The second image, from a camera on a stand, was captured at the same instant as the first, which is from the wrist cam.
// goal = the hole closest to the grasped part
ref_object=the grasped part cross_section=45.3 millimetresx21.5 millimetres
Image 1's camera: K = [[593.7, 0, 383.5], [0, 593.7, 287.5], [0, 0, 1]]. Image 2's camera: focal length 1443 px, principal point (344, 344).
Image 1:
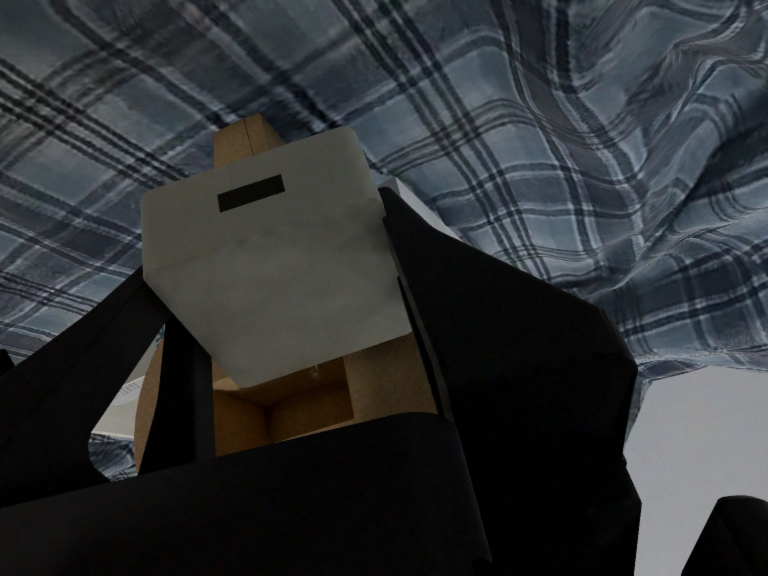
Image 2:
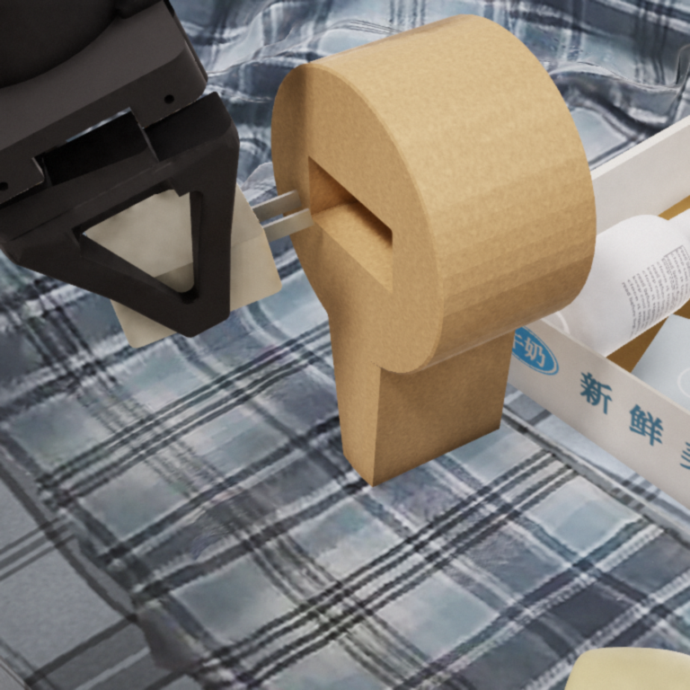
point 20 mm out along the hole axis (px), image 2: (291, 245)
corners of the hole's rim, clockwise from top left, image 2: (307, 154), (392, 230), (392, 294), (311, 217)
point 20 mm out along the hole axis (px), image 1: (233, 388)
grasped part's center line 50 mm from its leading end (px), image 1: (277, 244)
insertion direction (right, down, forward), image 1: [0.34, 0.34, 0.88]
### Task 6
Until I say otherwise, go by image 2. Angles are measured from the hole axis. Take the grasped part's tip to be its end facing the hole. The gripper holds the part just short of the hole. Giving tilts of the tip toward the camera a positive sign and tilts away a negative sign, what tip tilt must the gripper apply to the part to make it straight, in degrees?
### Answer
-16°
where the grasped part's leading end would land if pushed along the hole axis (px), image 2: (312, 204)
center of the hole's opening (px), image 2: (349, 223)
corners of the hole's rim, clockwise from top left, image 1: (199, 386), (339, 339), (354, 418), (205, 463)
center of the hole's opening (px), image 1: (272, 401)
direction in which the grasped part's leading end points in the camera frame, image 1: [0.18, 0.56, 0.81]
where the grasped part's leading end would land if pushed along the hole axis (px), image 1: (339, 358)
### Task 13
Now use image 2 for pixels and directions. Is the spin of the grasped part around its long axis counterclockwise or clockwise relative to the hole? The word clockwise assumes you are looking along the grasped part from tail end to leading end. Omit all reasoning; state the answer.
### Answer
counterclockwise
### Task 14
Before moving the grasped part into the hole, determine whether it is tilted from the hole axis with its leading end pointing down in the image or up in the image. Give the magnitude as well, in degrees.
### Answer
up, 1 degree
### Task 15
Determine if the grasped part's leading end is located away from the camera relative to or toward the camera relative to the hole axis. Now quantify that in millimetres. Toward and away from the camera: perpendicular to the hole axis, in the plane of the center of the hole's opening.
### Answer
away, 21.1 mm
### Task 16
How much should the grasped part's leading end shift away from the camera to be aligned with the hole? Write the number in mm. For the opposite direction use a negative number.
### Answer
-21.1
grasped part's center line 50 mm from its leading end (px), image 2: (153, 266)
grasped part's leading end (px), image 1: (336, 356)
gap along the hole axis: 2.5 mm
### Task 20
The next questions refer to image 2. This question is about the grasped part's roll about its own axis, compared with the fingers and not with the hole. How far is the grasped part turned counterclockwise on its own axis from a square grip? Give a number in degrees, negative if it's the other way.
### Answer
6
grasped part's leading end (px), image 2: (305, 206)
